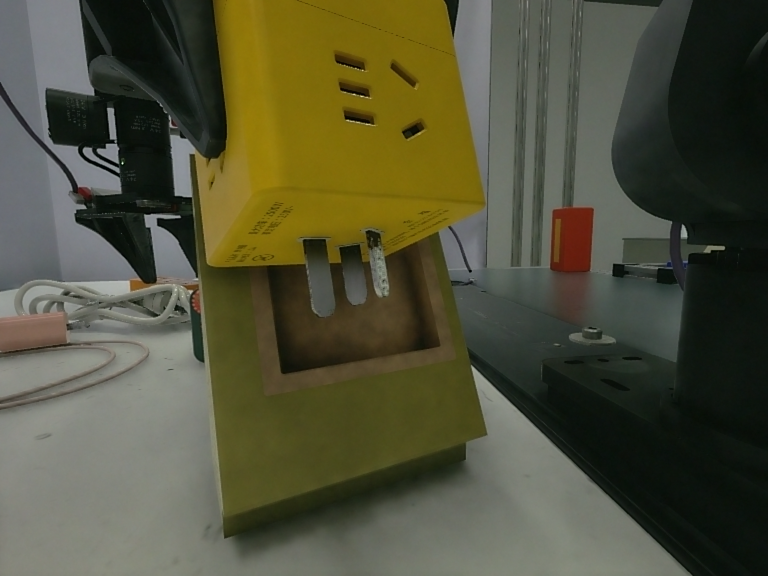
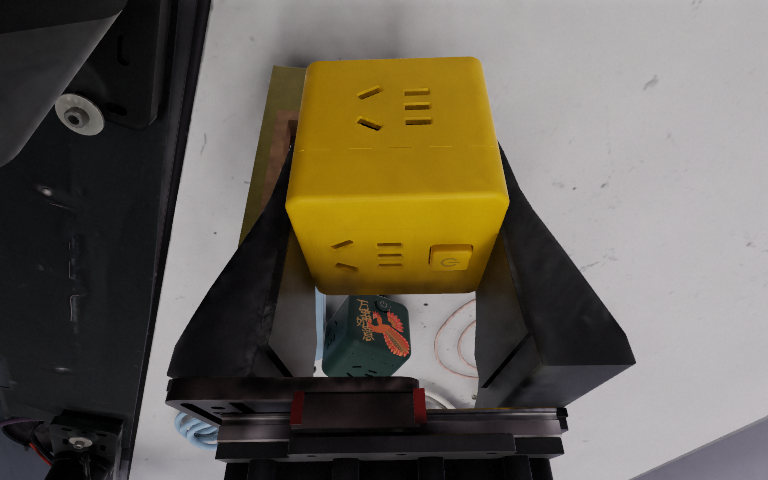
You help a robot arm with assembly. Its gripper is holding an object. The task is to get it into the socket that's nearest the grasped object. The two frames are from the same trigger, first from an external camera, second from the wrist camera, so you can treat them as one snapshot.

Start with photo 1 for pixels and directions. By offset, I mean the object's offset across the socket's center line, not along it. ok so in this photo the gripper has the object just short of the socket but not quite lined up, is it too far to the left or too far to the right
too far to the left
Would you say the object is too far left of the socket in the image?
Yes
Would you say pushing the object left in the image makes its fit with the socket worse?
Yes
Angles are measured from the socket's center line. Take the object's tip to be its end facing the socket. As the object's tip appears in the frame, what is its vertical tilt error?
Tip tilted up
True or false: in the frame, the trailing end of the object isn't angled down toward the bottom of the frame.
False
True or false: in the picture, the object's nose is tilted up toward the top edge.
True
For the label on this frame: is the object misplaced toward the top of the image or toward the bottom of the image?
Top
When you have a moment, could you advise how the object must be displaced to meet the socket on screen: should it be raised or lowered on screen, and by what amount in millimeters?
Lowered, 28 mm
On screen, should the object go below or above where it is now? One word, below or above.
below
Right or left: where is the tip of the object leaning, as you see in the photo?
left
